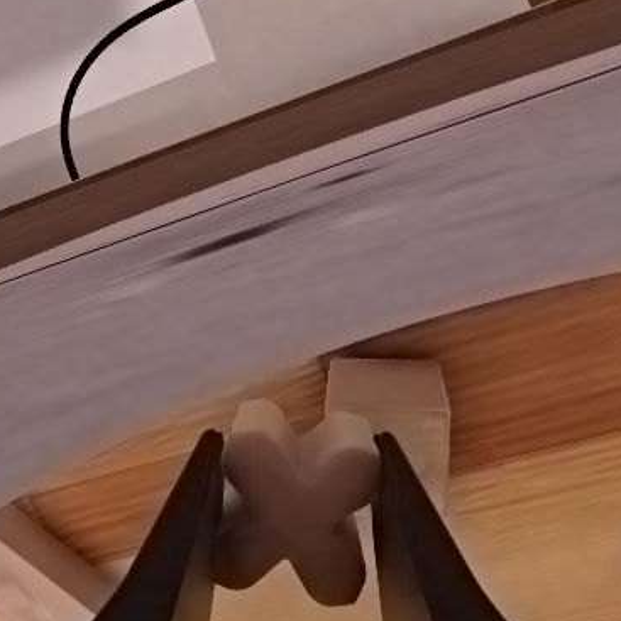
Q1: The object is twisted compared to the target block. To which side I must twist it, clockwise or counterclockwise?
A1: Counterclockwise
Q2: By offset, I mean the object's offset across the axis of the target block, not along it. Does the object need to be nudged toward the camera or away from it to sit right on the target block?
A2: Away from it
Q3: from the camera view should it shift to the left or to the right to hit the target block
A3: to the right
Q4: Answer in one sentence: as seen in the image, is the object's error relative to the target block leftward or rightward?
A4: Its error is leftward.
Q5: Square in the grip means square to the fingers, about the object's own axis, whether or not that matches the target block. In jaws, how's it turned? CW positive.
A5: +8°
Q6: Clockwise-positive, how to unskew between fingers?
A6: -8°
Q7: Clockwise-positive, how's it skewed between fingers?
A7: +8°
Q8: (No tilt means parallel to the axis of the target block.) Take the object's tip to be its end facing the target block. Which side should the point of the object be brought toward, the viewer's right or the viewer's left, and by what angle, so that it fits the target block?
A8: The viewer's right, 5°
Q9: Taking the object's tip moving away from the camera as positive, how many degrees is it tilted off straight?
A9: 15°
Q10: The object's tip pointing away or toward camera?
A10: away
